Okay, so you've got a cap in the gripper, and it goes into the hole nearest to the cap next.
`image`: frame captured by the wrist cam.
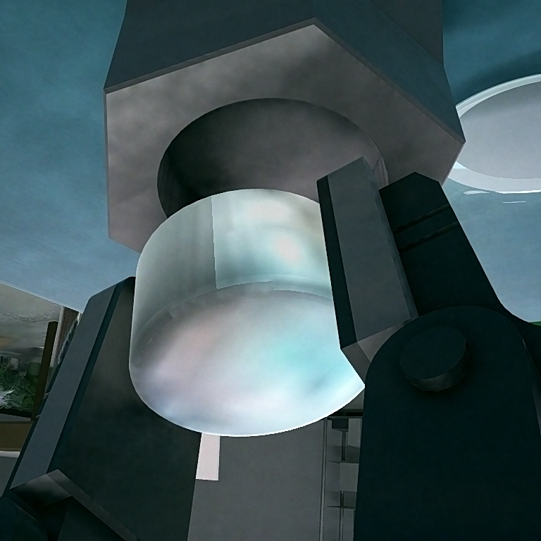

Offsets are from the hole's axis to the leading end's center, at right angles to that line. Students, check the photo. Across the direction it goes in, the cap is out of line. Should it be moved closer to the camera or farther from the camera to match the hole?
Closer

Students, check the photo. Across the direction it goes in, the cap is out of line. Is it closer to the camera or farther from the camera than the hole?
Farther

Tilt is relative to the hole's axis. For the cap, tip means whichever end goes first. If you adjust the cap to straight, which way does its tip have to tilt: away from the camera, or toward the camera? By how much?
Toward the camera, 5 degrees

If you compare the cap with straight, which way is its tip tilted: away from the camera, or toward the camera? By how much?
Away from the camera, 5 degrees

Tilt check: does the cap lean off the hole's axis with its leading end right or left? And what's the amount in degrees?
left, 7°
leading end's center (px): [248, 270]
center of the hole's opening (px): [272, 195]
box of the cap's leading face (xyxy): [136, 183, 355, 338]
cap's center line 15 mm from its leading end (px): [258, 352]
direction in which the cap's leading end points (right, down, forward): [-0.12, -0.71, 0.70]
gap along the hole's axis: 13 mm
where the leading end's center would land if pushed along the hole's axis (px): [250, 208]
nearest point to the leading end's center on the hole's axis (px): [272, 258]
